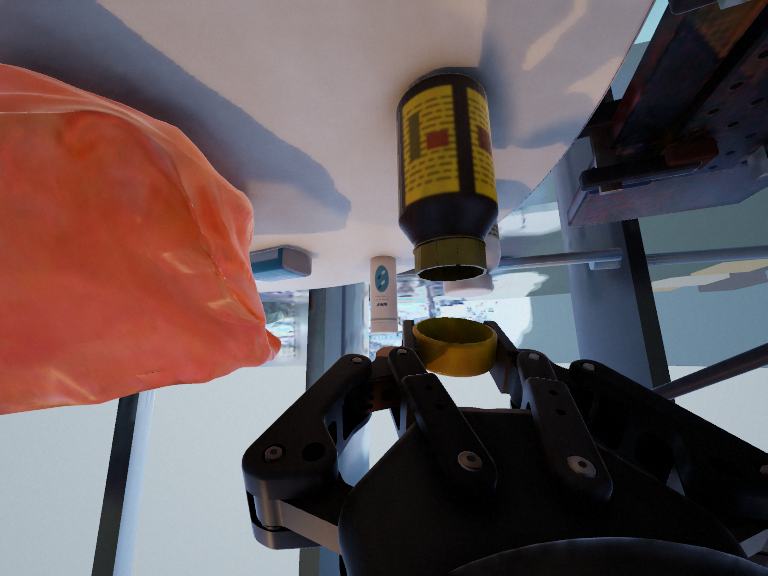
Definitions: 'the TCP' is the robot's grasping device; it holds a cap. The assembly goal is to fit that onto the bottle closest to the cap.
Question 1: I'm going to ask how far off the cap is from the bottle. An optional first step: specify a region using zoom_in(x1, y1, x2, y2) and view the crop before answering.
zoom_in(390, 260, 530, 400)
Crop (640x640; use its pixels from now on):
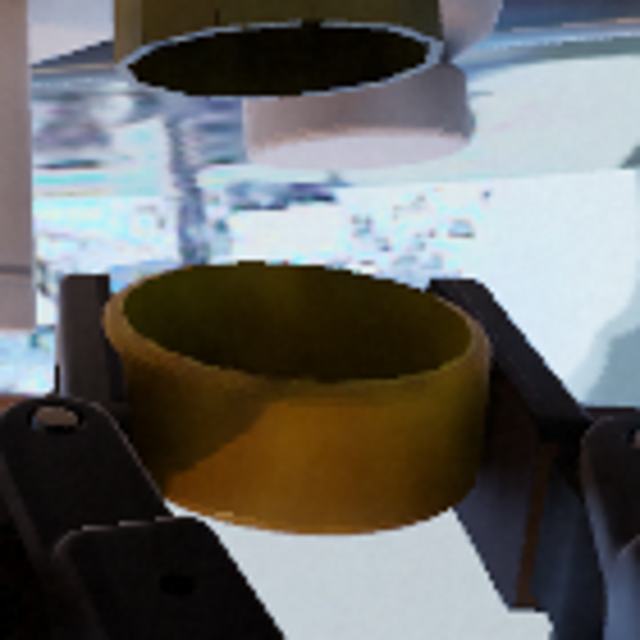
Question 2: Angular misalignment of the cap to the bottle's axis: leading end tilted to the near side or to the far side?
near side
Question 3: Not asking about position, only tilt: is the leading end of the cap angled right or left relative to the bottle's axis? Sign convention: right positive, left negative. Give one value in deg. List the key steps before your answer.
Leading end at x=291, y=312
10 mm back along its center line: x=285, y=396
If it were straight, that would be at x=297, y=404
The difference has a component of 11.1 px left
At about 9.22 px/mm, that's 11.1 / 9.22 = 1.2 mm
Its rear end leans asin(1.2 / 10) = 7° that way, so its leading end points right
So: 7
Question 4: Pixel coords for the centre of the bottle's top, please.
x=276, y=66
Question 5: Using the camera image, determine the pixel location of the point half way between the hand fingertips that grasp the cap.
x=259, y=339
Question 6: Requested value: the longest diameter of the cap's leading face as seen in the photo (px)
390
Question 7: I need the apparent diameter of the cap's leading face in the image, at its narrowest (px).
130
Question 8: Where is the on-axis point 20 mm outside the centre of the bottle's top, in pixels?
x=287, y=243
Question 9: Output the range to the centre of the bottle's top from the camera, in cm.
15.4 cm
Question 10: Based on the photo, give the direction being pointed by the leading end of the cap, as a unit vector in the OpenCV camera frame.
[0.01, -0.98, -0.22]
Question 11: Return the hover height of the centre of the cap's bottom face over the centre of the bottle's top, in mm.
27.3
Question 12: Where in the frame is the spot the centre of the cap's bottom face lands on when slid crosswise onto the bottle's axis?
x=291, y=310
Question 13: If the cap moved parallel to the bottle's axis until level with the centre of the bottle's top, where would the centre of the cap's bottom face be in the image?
x=276, y=74
